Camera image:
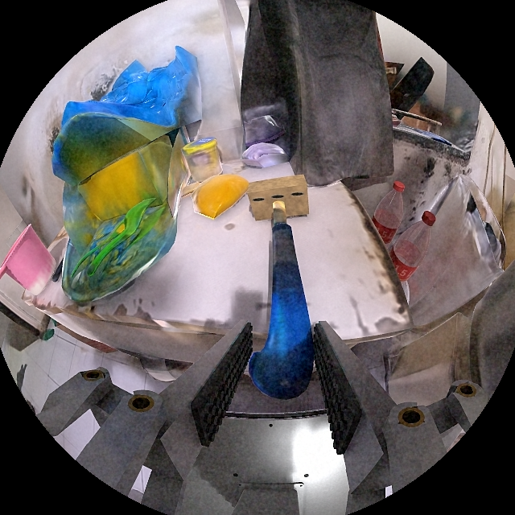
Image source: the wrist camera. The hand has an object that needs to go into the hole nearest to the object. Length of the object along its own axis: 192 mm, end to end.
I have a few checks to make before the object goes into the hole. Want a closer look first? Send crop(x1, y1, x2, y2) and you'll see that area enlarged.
crop(220, 160, 320, 260)
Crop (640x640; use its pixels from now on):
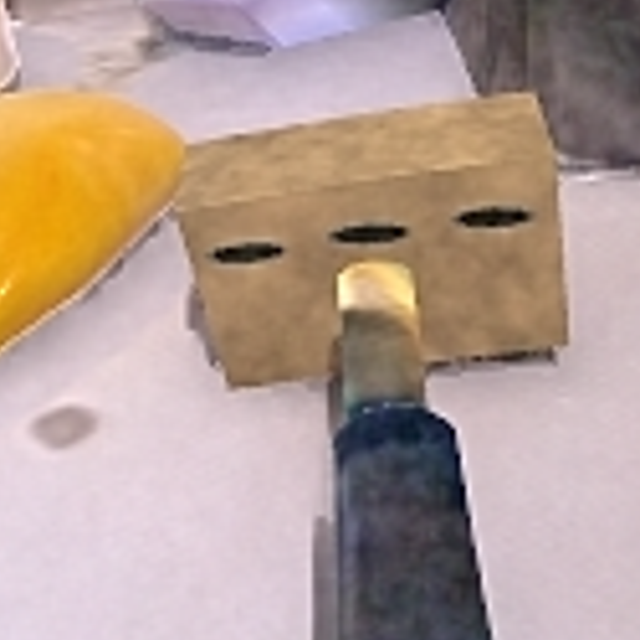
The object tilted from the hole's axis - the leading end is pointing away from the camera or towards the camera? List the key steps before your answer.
If it were straight, the object would be seen about 33° from end-on
It's seen about 30° from end-on
Its tail end leans 33 - 30 = 3° towards the camera, so its leading end points away from the camera
=> Away
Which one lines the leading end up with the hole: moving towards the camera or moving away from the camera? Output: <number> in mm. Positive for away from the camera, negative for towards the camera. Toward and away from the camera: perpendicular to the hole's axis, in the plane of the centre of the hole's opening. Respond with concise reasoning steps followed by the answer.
Leading end at x=373, y=262, hole at x=369, y=234
Gap along the axis ≈ 17.2 mm
Pushed straight in, it lands at x=370, y=214
Its miss has a component of 20.2 px towards the camera
Scale that way ≈ 4.37 px/mm
Offset = 20.2 / 4.37 = 4.6 mm
=> 4.6
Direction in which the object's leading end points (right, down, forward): [0.04, -0.73, 0.68]
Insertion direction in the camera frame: [0.05, -0.77, 0.64]
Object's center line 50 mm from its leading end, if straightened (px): x=385, y=447
